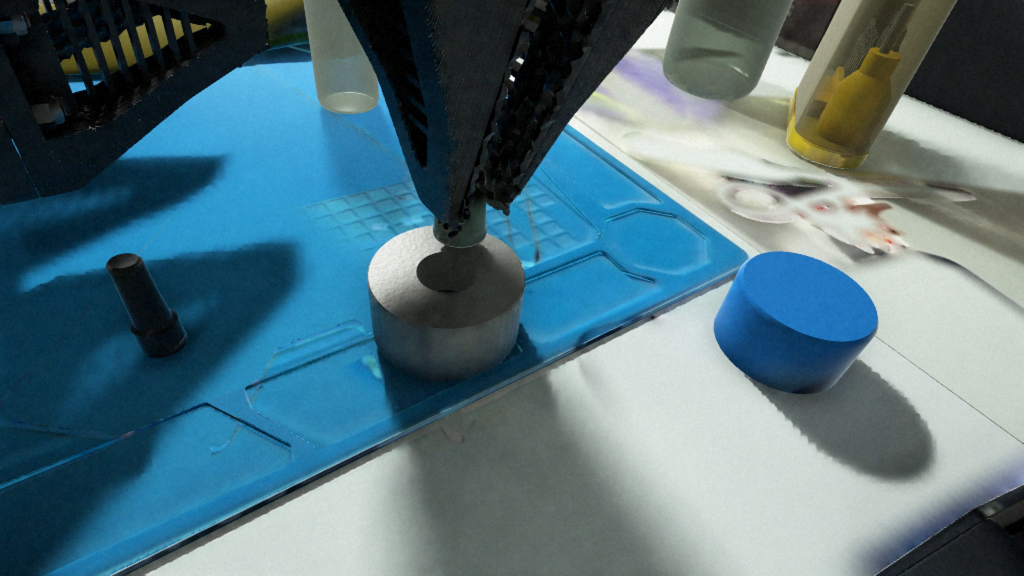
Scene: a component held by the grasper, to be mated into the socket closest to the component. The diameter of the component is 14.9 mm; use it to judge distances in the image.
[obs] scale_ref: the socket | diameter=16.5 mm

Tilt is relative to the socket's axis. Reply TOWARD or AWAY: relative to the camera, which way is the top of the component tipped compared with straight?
AWAY
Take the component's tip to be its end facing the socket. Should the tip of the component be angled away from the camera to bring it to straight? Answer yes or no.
yes
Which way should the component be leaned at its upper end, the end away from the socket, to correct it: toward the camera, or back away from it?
Toward the camera
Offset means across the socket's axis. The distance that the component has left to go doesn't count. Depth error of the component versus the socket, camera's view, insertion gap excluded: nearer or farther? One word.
farther
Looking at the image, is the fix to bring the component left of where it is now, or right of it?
The fix is to bring it left.
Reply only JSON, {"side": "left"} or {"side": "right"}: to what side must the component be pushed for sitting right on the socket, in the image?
{"side": "left"}
